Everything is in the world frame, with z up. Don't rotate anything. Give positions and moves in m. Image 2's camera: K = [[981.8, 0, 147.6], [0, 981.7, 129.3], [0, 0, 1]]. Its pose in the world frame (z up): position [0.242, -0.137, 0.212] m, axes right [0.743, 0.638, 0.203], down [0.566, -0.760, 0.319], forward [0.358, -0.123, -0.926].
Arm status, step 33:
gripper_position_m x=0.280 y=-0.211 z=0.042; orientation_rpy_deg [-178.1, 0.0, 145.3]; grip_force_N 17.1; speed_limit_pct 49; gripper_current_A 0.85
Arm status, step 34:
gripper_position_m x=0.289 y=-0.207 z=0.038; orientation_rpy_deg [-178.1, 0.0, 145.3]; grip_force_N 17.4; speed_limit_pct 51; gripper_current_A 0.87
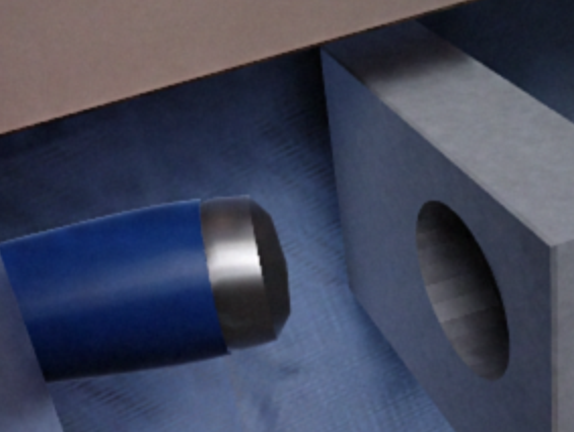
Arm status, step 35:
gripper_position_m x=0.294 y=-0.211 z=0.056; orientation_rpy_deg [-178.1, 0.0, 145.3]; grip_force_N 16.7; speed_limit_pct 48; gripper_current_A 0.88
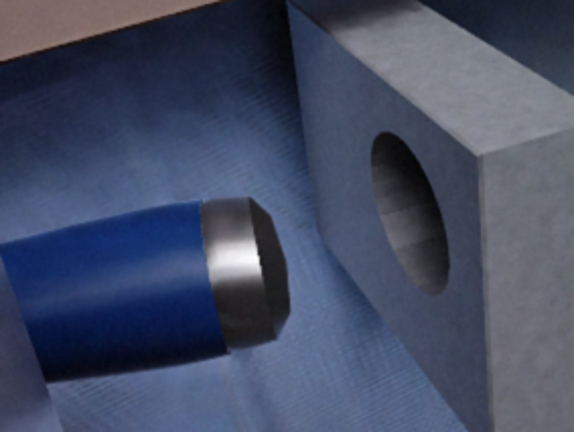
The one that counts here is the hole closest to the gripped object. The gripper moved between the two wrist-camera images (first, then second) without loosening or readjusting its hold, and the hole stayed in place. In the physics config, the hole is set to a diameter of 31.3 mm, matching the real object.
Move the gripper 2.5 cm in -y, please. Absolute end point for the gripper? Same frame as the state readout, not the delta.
x=0.294 y=-0.236 z=0.056
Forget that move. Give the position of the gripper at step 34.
x=0.289 y=-0.207 z=0.038
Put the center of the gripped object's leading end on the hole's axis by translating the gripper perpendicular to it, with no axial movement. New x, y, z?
x=0.298 y=-0.214 z=0.042
